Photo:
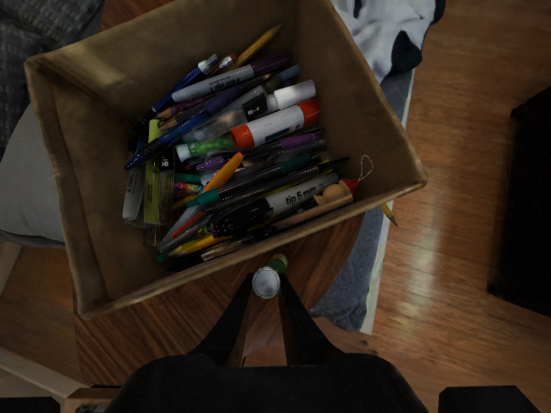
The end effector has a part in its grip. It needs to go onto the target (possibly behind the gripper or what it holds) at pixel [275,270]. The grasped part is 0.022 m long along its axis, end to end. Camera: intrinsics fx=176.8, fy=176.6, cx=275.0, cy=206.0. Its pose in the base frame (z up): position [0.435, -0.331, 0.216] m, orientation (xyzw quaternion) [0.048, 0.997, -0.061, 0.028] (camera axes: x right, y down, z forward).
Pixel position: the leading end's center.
[266, 278]
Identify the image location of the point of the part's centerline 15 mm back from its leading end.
[266, 282]
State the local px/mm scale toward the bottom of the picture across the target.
1.2
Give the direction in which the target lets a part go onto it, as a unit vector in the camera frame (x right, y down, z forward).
[0.06, 0.12, 0.99]
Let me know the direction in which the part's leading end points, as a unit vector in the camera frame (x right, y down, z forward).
[-0.06, 0.25, 0.97]
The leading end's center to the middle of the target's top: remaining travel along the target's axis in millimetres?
Hard to tell from nearly end-on: probably 3 to 20 mm. A side view would help.
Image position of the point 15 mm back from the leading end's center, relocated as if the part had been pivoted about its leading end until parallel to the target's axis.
[263, 285]
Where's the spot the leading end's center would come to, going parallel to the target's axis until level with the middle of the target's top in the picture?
[268, 274]
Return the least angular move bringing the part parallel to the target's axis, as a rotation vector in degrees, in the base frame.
[-7, 8, 0]
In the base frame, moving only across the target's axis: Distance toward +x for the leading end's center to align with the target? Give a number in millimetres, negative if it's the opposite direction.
-6.8
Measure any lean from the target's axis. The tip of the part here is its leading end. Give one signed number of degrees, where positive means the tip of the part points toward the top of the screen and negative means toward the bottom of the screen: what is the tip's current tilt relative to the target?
-7
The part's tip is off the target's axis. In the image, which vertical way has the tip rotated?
Down
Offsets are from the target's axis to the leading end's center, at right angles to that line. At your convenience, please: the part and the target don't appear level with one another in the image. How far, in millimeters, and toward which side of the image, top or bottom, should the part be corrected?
Toward the top, 2.9 mm
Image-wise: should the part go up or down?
Up
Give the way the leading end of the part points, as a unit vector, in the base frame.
[0.13, 0.12, -0.98]
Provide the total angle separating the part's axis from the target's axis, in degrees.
10
